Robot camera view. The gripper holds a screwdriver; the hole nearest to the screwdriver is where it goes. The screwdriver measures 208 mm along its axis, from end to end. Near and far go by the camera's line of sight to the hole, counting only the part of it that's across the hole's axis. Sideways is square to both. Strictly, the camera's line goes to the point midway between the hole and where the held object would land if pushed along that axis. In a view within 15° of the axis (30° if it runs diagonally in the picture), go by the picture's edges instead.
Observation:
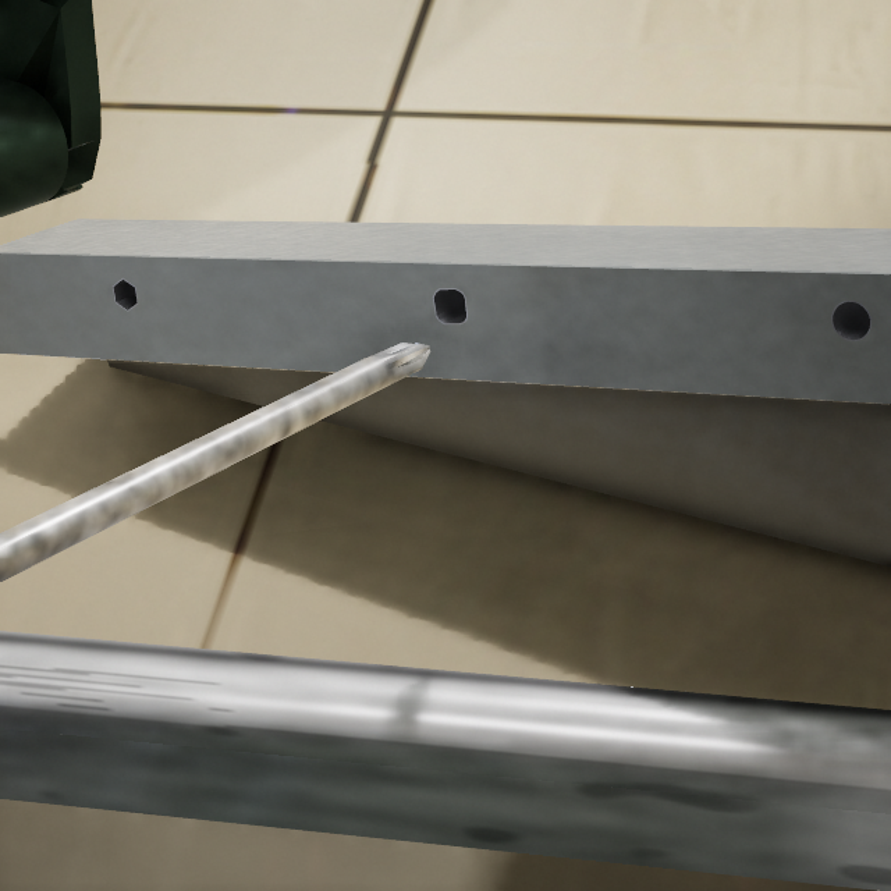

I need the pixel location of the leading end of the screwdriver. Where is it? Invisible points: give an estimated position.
(427,348)

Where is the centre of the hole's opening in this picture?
(450,306)

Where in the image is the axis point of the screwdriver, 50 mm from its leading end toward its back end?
(249,435)

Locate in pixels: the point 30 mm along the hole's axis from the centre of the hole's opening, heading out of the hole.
(353,354)

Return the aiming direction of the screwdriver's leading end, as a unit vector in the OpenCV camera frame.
[0.51, -0.29, 0.81]

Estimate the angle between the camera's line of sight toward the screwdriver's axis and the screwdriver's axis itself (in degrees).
35 deg

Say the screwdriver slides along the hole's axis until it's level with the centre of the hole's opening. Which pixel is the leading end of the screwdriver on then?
(463,329)

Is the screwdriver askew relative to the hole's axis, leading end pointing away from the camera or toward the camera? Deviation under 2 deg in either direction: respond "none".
none

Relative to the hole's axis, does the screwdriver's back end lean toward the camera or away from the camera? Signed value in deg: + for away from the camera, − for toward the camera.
-1

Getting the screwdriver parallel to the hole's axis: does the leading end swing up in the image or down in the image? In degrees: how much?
Up, 1 deg

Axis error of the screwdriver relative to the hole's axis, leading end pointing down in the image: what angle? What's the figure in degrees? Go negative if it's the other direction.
1
